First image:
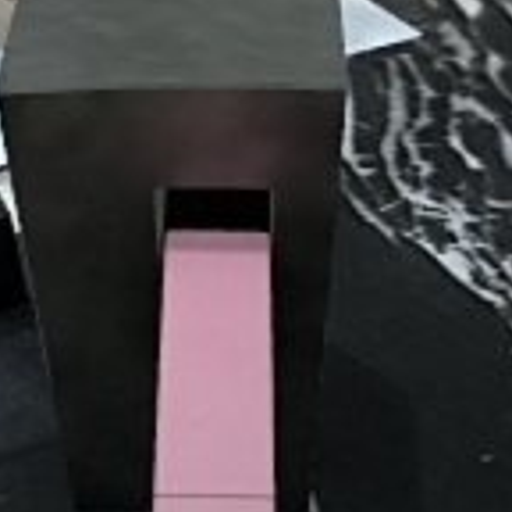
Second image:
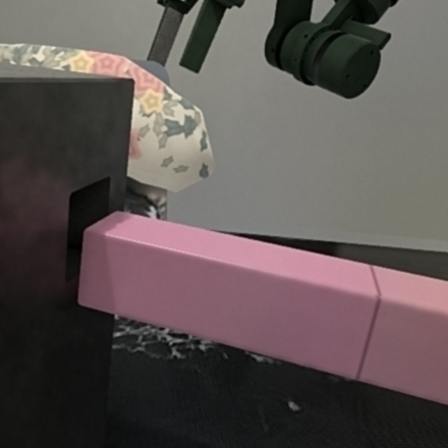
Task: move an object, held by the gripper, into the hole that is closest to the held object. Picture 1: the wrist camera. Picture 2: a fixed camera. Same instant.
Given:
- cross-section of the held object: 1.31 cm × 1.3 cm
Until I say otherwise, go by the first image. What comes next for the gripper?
Move the object 4.7 mm to the near side. Then slide it straight in.
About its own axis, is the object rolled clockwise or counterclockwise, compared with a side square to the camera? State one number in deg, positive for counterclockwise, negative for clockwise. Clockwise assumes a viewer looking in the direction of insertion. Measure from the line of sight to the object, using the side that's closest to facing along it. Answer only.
0
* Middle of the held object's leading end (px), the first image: (216, 263)
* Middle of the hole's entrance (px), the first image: (214, 230)
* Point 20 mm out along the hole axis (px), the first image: (210, 339)
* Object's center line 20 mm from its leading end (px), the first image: (215, 376)
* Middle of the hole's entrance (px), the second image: (89, 227)
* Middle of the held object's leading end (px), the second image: (96, 254)
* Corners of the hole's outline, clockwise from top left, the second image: (69, 193), (110, 175), (104, 253), (64, 284)
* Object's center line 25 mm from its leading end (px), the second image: (244, 290)
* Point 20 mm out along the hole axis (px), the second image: (206, 252)
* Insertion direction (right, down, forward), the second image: [-0.95, -0.19, 0.27]
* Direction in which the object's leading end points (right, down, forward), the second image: [-0.95, -0.20, 0.25]
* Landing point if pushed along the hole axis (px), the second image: (88, 253)
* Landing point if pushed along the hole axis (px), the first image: (217, 256)
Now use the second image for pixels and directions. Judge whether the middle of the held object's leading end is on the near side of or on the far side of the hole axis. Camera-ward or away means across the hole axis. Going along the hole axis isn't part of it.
Far side
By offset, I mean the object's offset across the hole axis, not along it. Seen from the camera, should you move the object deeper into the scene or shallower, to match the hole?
Shallower
